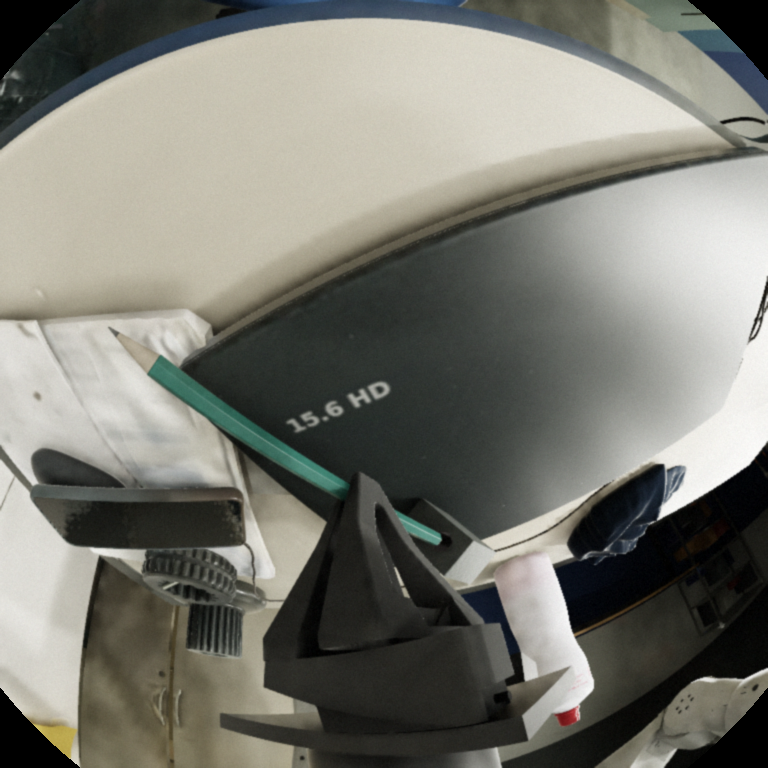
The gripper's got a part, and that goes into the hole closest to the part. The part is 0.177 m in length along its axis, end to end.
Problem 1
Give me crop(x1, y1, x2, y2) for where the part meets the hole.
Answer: crop(380, 490, 480, 590)
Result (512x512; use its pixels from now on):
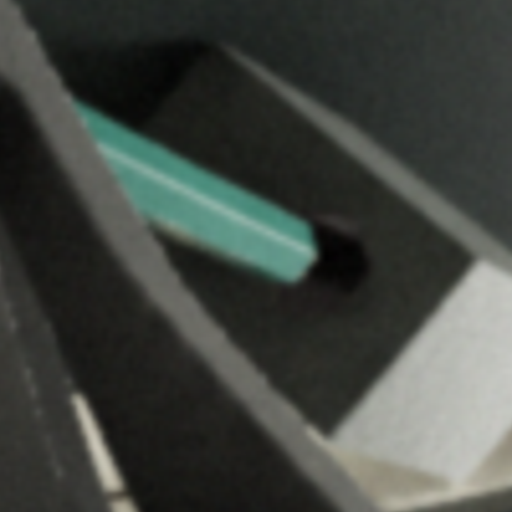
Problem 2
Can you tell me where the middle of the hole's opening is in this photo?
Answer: (318, 263)
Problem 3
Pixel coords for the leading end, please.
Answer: (290, 253)
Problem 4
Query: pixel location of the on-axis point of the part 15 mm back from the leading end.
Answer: (217, 218)
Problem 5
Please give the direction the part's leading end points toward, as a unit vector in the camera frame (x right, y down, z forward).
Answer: [0.60, 0.57, 0.56]
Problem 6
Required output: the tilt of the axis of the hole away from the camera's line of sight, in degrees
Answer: 32
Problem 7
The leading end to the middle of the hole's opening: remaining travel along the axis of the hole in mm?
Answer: 9 mm
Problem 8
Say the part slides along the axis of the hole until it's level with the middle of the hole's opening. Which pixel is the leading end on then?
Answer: (329, 271)
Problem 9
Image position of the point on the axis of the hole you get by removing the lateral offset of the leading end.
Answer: (279, 244)
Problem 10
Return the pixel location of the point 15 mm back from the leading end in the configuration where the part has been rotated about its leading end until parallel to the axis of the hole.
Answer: (217, 219)
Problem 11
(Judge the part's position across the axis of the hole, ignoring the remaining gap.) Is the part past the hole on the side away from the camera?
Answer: No
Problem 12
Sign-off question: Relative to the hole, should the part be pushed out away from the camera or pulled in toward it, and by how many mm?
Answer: Out away from the camera, 2 mm
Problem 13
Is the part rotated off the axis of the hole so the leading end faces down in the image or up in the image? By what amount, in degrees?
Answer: 0°
